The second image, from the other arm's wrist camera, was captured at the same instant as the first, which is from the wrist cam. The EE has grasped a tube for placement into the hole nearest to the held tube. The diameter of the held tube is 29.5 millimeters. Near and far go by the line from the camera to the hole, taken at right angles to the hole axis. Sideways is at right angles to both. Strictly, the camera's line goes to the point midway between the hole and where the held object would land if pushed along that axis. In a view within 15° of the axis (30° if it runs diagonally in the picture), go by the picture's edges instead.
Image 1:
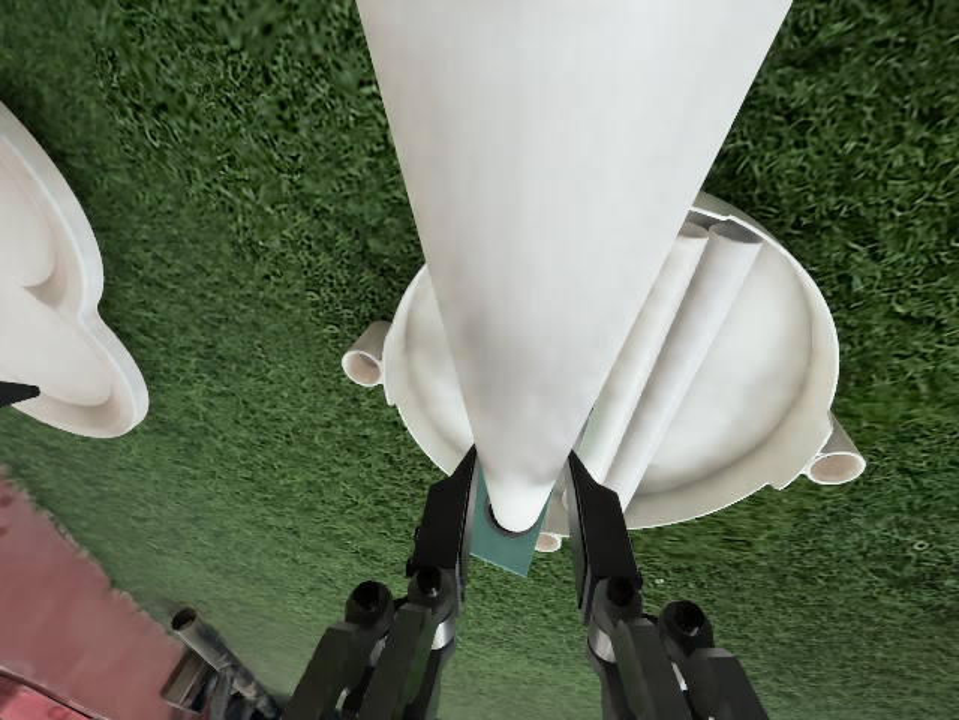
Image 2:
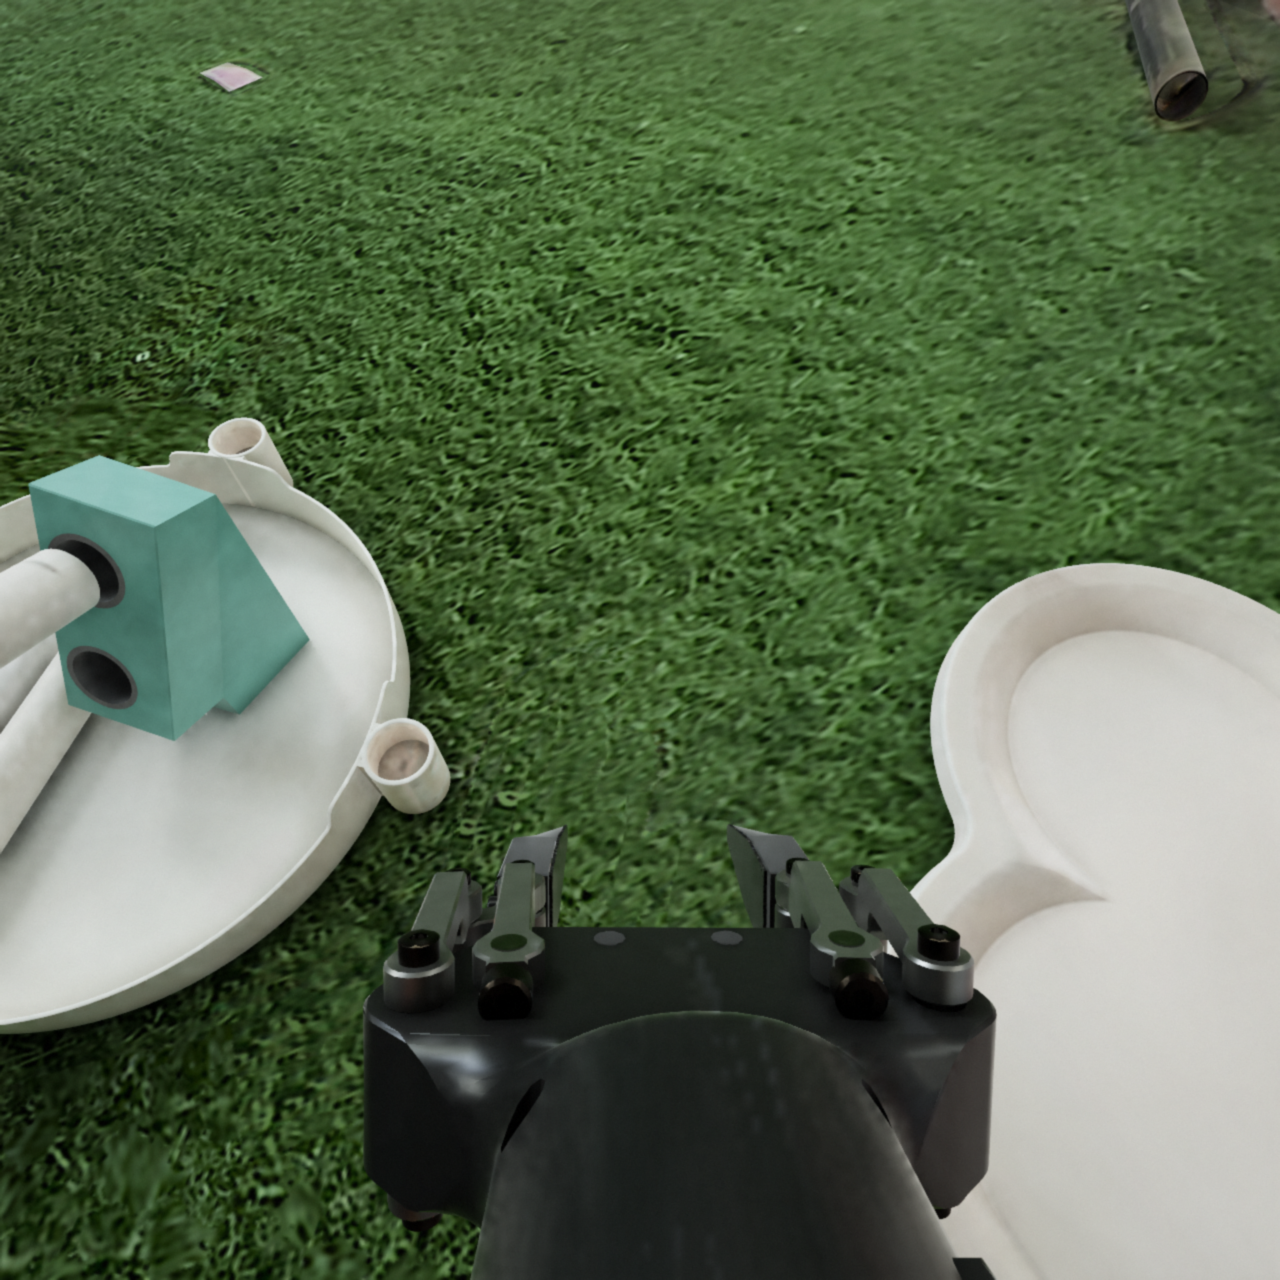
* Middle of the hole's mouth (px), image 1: (511, 507)
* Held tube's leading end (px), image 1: (516, 506)
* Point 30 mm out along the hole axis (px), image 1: (514, 501)
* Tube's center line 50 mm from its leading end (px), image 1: (517, 493)
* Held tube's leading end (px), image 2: (67, 579)
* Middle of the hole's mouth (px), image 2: (86, 571)
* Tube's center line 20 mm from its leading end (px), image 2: (30, 602)
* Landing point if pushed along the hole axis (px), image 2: (82, 571)
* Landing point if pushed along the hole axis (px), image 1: (515, 508)

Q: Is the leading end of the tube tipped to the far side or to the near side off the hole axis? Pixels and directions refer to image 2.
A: Far side

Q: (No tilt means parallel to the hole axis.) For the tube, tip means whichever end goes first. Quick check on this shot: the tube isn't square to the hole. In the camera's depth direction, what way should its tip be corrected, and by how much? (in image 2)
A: Toward the camera, 2.6°

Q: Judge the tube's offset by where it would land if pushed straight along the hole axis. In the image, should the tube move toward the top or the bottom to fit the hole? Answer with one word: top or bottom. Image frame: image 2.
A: bottom

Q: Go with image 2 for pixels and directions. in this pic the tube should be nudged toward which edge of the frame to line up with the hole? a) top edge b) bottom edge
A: b

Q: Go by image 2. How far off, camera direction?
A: 1.9 mm too far from the camera.

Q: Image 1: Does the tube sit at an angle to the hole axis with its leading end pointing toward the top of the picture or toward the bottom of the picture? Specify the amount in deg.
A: Down, 0.9°
